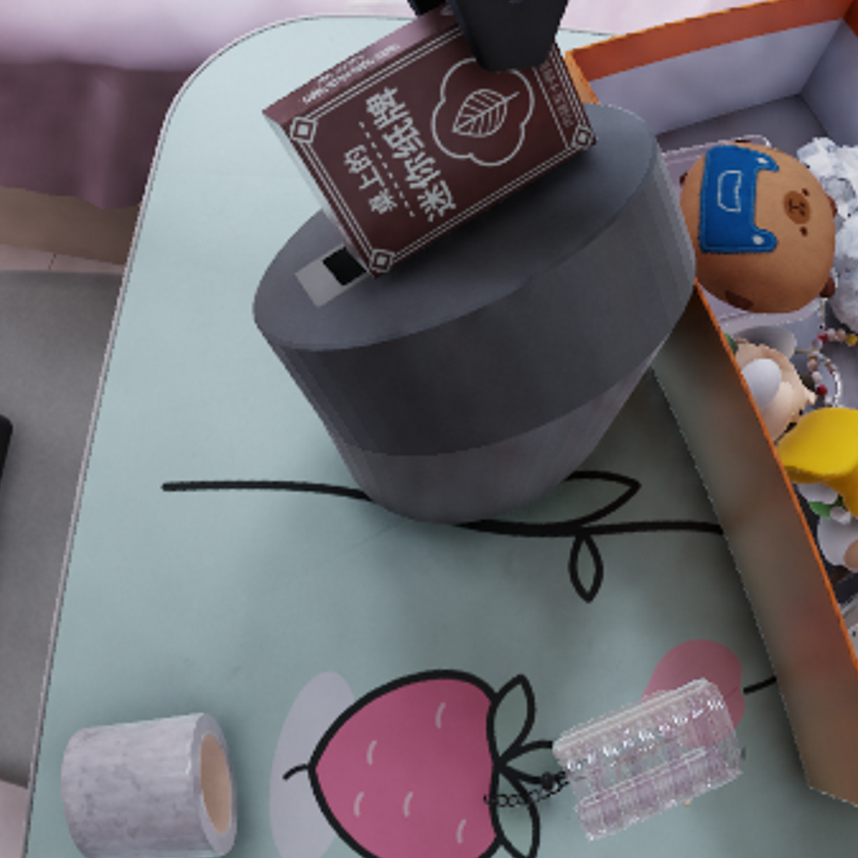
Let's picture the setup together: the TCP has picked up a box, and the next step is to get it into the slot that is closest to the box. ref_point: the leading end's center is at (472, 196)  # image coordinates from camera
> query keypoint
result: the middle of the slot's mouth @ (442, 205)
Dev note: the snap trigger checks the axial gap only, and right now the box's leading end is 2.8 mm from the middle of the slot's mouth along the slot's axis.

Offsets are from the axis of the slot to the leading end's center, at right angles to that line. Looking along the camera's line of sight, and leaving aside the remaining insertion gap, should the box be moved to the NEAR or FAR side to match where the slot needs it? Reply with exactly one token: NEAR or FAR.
FAR

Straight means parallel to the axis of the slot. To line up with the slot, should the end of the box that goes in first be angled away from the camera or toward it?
toward

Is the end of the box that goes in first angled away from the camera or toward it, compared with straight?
away

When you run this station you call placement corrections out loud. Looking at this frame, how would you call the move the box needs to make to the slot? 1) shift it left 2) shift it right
1

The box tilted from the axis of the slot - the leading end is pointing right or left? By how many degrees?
Left, 1°

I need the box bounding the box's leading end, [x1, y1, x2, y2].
[348, 126, 598, 281]

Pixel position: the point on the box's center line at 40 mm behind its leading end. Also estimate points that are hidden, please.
(395, 47)

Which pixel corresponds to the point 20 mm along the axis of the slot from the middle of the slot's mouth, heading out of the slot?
(405, 135)

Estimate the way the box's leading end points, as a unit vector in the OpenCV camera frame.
[0.50, 0.62, 0.61]

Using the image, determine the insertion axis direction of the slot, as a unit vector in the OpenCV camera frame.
[0.51, 0.66, 0.55]

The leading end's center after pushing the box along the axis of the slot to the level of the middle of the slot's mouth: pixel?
(477, 206)
